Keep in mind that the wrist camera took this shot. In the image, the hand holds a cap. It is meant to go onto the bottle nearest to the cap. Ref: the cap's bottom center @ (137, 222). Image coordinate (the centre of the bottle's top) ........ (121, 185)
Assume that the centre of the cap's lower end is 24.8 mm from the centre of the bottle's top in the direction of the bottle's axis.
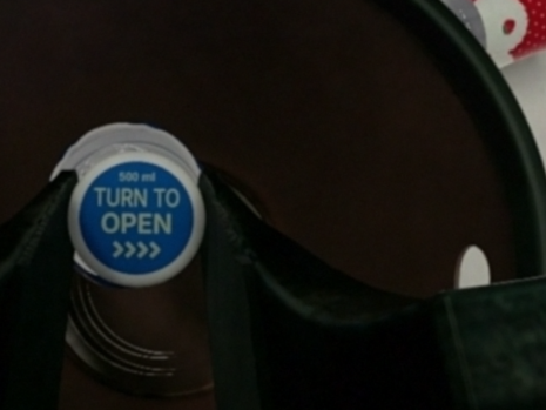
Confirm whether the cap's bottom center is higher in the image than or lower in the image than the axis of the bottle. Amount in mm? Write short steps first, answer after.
Bottom at (137, 222), bottle at (121, 185)
Gap along the axis ≈ 24.8 mm
Pushed straight on, it lands at (140, 230)
Its miss has a component of 44.7 px down in the image
Scale that way ≈ 3.5 px/mm
Offset = 44.7 / 3.5 = 12.8 mm
So: lower, 12.8 mm
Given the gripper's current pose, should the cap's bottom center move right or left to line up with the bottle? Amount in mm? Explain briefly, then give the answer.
Bottom at (137, 222), bottle at (121, 185)
Gap along the axis ≈ 24.8 mm
Pushed straight on, it lands at (140, 230)
Its miss has a component of 19.1 px right
Scale that way ≈ 3.55 px/mm
Offset = 19.1 / 3.55 = 5.4 mm
So: left, 5.4 mm
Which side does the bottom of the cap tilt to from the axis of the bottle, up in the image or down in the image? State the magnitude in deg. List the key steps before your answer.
Bottom at (137, 222)
10 mm back along its center line: (136, 219)
If it were straight, that would be at (136, 218)
The difference has a component of 0.9 px down in the image
At about 4.44 px/mm, that's 0.9 / 4.44 = 0.2 mm
Its upper end leans asin(0.2 / 10) = 1° that way, so its bottom points up in the image
So: up, 1°
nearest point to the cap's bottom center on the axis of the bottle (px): (115, 170)
